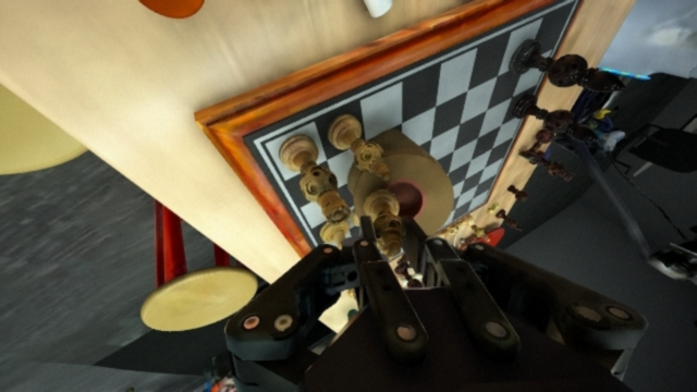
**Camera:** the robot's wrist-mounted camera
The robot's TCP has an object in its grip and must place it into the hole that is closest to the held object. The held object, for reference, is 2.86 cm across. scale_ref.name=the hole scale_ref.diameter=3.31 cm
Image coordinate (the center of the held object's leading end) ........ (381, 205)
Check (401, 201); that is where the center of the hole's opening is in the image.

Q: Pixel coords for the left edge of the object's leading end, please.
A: (363, 205)
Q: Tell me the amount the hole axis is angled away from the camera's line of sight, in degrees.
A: 23.4
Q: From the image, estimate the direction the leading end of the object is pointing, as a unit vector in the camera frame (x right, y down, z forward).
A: [0.01, -0.33, 0.94]
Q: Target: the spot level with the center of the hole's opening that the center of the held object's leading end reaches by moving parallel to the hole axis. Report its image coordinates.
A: (381, 203)
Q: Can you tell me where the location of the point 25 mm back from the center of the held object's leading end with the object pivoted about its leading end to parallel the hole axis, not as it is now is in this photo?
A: (379, 219)
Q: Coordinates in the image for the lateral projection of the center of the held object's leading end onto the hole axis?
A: (401, 203)
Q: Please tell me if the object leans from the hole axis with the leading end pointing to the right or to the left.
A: left
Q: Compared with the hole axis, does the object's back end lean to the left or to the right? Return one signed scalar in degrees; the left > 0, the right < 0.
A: -9.3
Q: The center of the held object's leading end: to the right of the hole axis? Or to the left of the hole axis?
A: left
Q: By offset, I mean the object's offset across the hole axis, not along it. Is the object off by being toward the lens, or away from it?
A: Away from the lens, 1.9 mm.
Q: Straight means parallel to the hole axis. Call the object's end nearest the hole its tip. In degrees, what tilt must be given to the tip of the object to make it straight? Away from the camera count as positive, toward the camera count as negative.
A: -2.7°
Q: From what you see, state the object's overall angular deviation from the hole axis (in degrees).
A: 9.7
